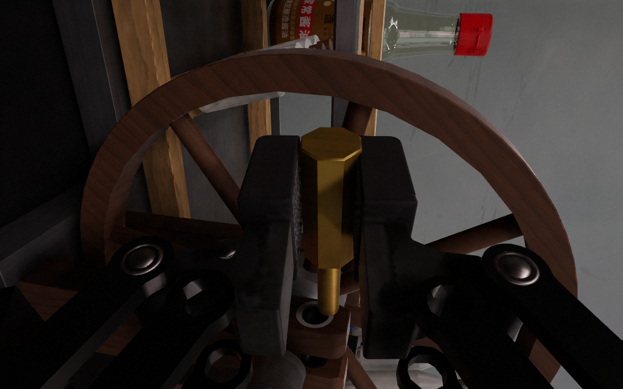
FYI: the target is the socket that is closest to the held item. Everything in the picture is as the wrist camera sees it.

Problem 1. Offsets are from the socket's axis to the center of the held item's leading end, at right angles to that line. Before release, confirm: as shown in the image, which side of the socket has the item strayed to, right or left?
Right
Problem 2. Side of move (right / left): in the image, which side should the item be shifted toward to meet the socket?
Left
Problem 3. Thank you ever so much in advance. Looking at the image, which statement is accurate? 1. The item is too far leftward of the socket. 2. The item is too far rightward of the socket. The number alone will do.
2
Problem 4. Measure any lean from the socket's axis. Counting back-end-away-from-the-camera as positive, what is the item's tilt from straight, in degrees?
-13 degrees
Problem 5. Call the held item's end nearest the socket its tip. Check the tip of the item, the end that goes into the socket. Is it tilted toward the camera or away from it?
Away from it
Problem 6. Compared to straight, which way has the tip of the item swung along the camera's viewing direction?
Away from the camera
